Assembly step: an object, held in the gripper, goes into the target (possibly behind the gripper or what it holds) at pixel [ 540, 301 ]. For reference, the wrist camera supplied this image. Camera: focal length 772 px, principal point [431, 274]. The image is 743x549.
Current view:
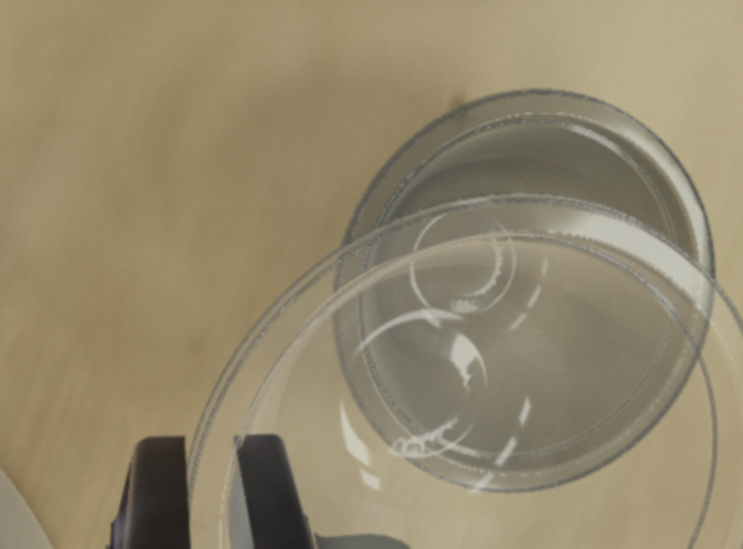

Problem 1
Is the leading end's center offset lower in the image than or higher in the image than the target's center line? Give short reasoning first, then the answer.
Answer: Leading end at [419, 391], target at [540, 301]
Gap along the axis ≈ 6.4 mm
Pushed straight in, it lands at [411, 382]
Its miss has a component of 70.6 px toward the bottom of the picture
Scale that way ≈ 4.17 px/mm
Offset = 70.6 / 4.17 = 16.9 mm
=> lower
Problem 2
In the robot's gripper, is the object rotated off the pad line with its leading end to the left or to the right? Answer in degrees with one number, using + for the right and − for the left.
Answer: 0
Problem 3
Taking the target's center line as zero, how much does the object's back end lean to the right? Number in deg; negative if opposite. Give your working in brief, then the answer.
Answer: Leading end at [419, 391]
50 mm back along its center line: [501, 497]
If it were straight, that would be at [502, 492]
The difference has a component of 1.0 px to the left
At about 5.93 px/mm, that's 1.0 / 5.93 = 0.2 mm
Its back end leans asin(0.2 / 50) = 0° that way
=> 0
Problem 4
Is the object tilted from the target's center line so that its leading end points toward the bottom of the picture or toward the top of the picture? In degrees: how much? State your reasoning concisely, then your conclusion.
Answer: Leading end at [419, 391]
50 mm back along its center line: [501, 497]
If it were straight, that would be at [502, 492]
The difference has a component of 4.6 px toward the bottom of the picture
At about 5.84 px/mm, that's 4.6 / 5.84 = 0.8 mm
Its back end leans asin(0.8 / 50) = 1° that way, so its leading end points toward the top of the picture
=> 1° up
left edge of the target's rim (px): [360, 313]
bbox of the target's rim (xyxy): [362, 117, 696, 470]
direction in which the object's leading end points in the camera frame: [-0.28, -0.20, 0.94]
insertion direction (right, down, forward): [-0.28, -0.18, 0.94]
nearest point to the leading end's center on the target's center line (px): [551, 307]
